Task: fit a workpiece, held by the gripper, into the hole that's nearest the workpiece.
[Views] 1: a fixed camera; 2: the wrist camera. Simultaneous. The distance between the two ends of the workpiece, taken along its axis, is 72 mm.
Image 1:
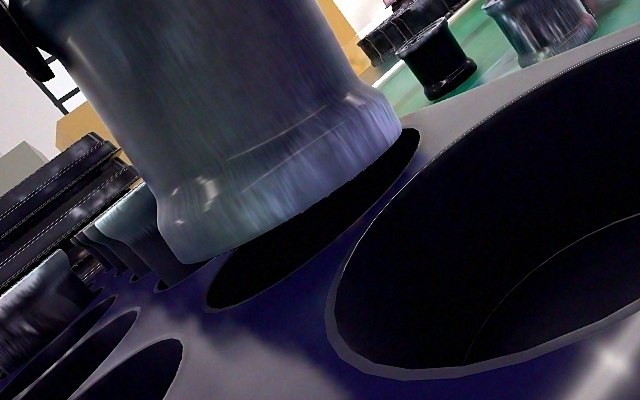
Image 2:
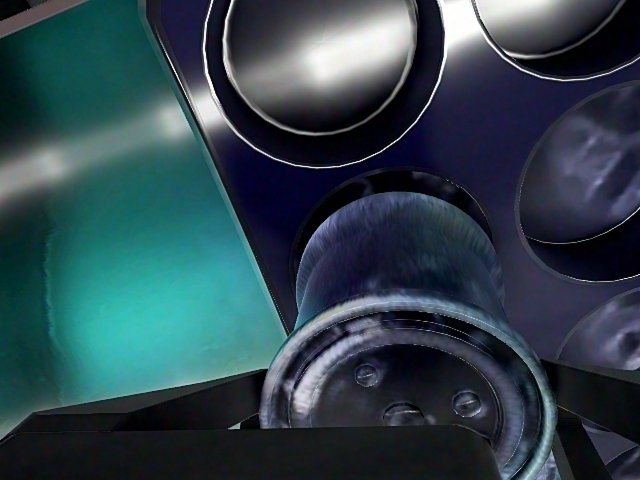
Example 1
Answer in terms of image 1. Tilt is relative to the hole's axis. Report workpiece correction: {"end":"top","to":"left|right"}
{"end":"top","to":"left"}
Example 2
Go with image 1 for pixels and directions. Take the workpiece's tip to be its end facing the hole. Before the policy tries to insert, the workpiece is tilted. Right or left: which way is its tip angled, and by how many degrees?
Left, 8 degrees
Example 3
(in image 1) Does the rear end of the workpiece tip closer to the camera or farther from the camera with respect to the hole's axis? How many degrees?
2 degrees farther
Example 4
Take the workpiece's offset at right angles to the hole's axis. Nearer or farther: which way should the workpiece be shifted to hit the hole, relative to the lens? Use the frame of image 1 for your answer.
Nearer
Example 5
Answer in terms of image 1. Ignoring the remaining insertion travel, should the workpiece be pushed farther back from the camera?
No.
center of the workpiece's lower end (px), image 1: (291, 192)
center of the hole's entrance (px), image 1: (309, 212)
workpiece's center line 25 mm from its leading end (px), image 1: (243, 114)
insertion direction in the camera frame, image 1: [0.61, 0.76, 0.22]
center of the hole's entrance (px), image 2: (393, 265)
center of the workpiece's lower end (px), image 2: (397, 282)
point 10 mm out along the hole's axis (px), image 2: (398, 277)
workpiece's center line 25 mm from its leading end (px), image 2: (399, 321)
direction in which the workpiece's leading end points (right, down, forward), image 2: [0.10, -0.43, 0.90]
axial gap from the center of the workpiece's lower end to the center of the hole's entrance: 7.0 mm
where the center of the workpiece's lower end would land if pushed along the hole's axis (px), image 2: (394, 273)
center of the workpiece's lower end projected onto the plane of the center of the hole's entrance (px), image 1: (306, 211)
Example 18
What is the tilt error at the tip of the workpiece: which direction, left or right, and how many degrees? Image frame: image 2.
Right, 8°
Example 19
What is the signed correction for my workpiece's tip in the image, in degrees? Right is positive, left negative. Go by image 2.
-8°
